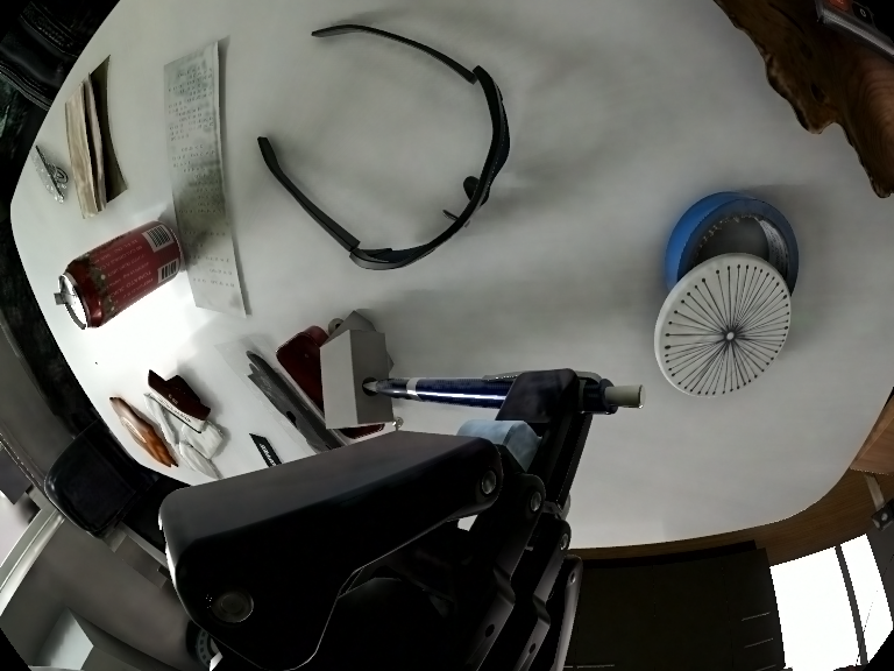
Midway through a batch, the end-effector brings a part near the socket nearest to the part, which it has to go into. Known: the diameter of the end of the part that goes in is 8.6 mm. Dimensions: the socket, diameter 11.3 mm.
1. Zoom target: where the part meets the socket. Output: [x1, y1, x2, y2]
[320, 310, 440, 430]
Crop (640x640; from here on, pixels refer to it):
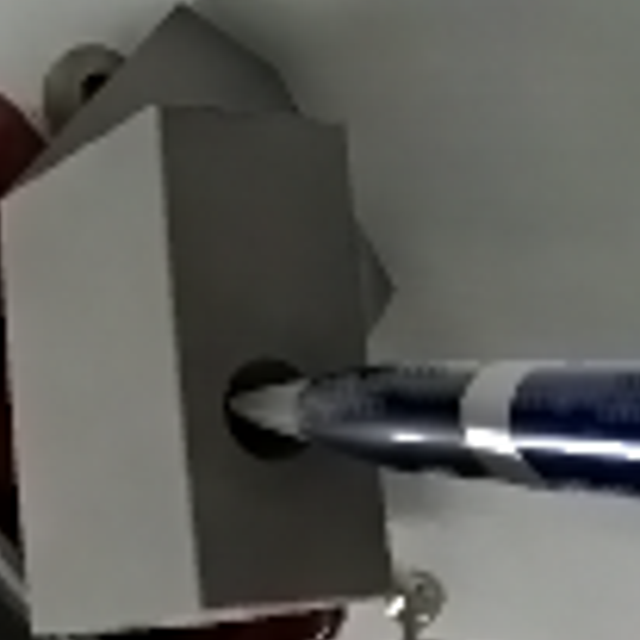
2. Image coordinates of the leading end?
(236, 405)
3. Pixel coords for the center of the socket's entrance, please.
(271, 409)
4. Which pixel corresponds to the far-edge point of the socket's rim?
(314, 396)
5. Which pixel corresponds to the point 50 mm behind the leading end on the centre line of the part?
(545, 425)
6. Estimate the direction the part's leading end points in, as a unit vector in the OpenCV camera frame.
[-0.69, 0.07, 0.72]
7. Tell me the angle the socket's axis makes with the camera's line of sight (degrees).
31°
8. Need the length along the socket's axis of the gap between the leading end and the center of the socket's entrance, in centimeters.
0.2 cm
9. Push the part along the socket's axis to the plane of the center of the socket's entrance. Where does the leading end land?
(226, 408)
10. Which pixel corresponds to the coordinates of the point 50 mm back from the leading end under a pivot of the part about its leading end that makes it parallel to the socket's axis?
(525, 310)
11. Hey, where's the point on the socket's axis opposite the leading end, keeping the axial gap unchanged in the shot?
(281, 406)
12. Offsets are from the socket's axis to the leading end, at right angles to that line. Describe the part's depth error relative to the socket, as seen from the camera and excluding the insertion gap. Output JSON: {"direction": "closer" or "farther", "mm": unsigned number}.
{"direction": "closer", "mm": 5}
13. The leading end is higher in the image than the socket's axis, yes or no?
Yes
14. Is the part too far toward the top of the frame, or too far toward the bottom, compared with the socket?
Too far toward the top
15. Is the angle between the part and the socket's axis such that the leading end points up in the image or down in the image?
Up
